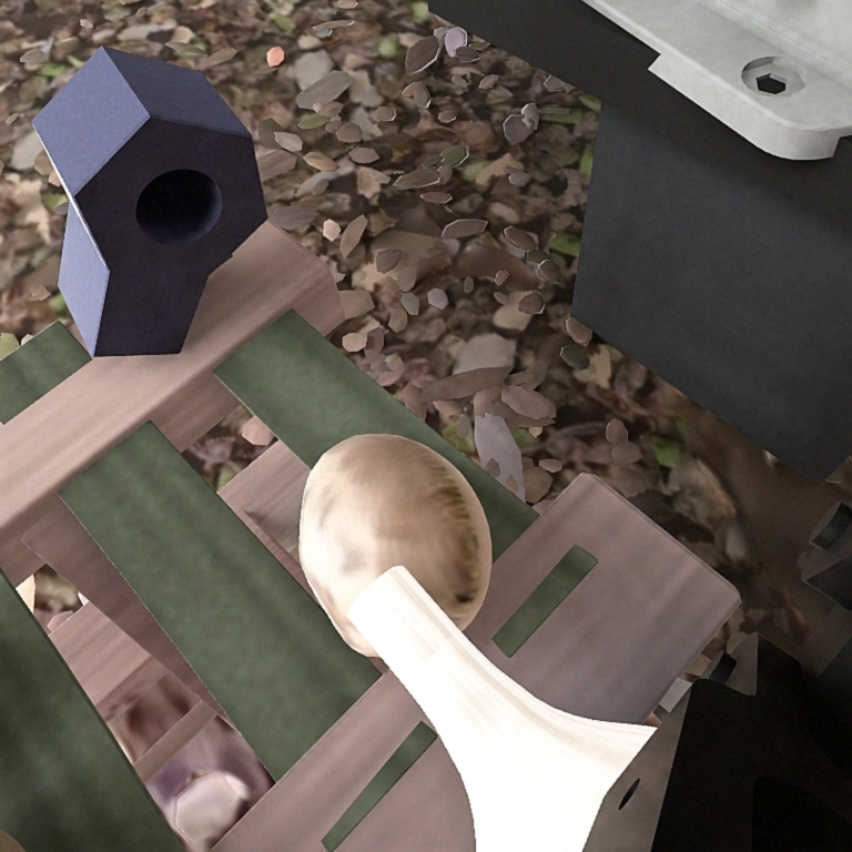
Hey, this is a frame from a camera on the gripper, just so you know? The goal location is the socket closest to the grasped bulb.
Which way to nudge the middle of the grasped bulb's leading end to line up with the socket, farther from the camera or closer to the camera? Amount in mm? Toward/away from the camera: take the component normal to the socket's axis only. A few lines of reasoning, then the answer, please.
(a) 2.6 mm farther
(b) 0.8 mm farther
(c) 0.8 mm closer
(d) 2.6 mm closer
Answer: Leading end at x=372, y=587, socket at x=180, y=208
Gap along the axis ≈ 97.5 mm
Pushed straight in, it lands at x=146, y=215
Its miss has a component of 10.2 px closer to the camera
Scale that way ≈ 3.94 px/mm
Offset = 10.2 / 3.94 = 2.6 mm
Answer: a
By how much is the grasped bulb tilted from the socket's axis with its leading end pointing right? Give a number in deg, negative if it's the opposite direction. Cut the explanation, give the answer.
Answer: -9
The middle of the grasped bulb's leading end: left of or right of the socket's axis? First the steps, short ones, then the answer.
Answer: Leading end at x=372, y=587, socket at x=180, y=208
Gap along the axis ≈ 97.5 mm
Pushed straight in, it lands at x=146, y=215
Its miss has a component of 32.8 px left
Scale that way ≈ 4.66 px/mm
Offset = 32.8 / 4.66 = 7.0 mm
Answer: left
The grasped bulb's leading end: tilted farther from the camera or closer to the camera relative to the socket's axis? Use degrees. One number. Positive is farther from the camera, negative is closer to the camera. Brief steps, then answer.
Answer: If it were straight, the grasped bulb would be seen about 72° from end-on
It's seen about 83° from end-on
Its tail end leans 83 - 72 = 11° farther from the camera, so its leading end points closer to the camera
Answer: -11
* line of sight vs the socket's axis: 39°
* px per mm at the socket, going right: 4.6
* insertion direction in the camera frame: [-0.53, -0.72, 0.45]
